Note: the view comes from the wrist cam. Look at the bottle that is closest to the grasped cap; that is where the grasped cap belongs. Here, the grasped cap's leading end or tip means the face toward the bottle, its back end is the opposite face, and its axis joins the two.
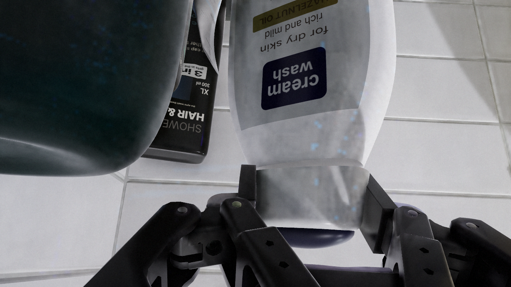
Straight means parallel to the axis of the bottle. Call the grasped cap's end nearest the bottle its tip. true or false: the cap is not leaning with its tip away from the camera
true
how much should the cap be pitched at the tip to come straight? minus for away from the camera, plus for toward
-5°
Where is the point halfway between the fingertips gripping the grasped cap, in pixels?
(301, 184)
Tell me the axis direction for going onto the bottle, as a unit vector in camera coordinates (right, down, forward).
[0.04, -0.94, 0.34]
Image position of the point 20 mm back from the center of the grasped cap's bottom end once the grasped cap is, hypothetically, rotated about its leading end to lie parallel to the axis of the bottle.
(305, 215)
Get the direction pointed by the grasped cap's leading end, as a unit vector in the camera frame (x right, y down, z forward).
[0.05, -0.97, 0.26]
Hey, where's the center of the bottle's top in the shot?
(304, 169)
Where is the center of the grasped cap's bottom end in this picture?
(304, 173)
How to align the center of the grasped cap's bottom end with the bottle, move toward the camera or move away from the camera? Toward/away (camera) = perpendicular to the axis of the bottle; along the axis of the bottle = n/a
Away
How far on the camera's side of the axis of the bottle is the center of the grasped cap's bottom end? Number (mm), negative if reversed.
15
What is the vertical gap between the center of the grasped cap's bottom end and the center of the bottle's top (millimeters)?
6
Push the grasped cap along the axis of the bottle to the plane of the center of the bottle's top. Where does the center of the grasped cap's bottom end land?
(304, 162)
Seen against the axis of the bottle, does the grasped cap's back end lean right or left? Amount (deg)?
1 deg left
